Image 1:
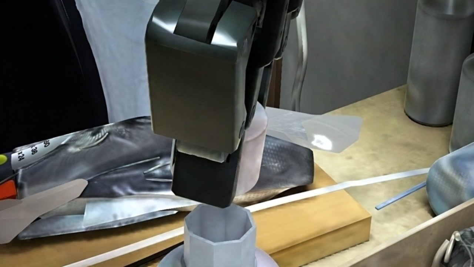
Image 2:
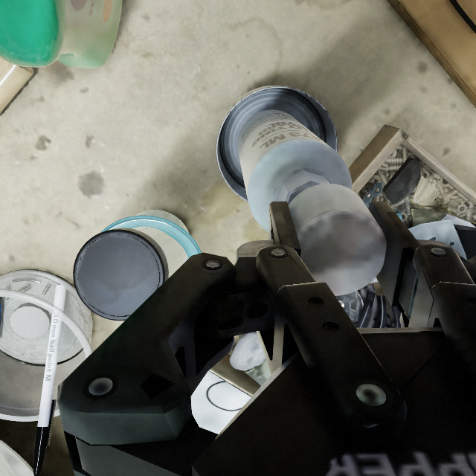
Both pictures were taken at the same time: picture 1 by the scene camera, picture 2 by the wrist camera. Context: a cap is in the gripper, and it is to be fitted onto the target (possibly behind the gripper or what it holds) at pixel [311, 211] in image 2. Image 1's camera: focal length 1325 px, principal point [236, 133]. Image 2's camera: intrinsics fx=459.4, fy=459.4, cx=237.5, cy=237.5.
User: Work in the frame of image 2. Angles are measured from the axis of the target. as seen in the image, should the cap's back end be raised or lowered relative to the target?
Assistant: it should be raised.
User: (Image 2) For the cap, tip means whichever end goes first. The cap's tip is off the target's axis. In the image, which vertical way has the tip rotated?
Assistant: Up
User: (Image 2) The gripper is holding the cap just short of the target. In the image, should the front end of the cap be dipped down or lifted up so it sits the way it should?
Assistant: down
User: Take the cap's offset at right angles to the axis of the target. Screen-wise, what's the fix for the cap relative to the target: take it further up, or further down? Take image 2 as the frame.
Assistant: Take it further down on the screen.
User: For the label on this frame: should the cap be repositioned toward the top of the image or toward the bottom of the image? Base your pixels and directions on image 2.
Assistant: Bottom
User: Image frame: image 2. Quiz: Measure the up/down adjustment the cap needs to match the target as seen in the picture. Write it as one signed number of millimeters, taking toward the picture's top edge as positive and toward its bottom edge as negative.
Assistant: -2.8 mm
